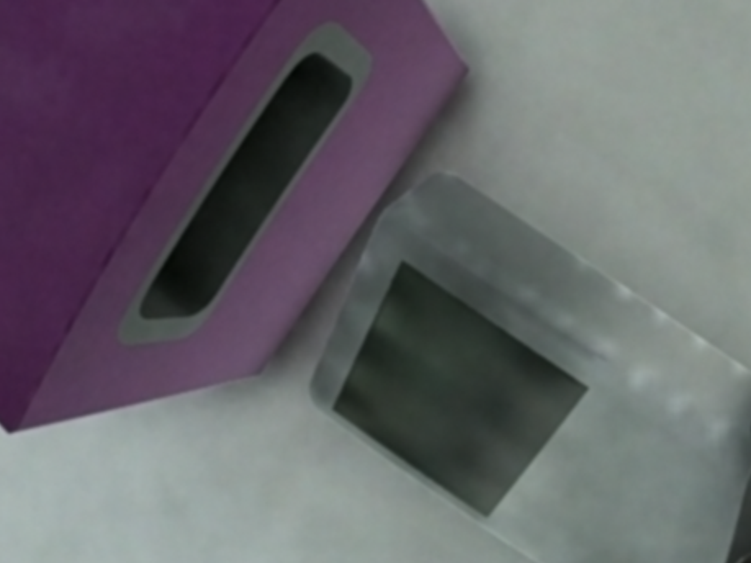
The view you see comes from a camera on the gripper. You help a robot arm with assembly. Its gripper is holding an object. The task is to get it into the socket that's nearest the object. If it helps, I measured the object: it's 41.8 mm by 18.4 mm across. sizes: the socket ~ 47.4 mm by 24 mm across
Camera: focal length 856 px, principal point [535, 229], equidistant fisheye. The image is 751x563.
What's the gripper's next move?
Twist the object 33.2° clockwise, as seen from its back end. Then push it straight in.
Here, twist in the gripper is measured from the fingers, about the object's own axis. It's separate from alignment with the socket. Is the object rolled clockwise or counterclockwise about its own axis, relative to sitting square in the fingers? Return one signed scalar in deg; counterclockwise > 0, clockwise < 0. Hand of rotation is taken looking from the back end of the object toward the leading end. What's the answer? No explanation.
19.8
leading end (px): [362, 285]
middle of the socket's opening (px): [248, 193]
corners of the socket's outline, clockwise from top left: [309, 43], [359, 82], [203, 315], [129, 320]
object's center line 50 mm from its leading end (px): [649, 481]
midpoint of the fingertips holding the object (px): [720, 511]
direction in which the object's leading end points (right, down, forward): [-0.83, -0.56, 0.09]
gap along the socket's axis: 23 mm
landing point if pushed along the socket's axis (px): [246, 194]
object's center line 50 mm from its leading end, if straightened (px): [645, 489]
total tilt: 1.9°
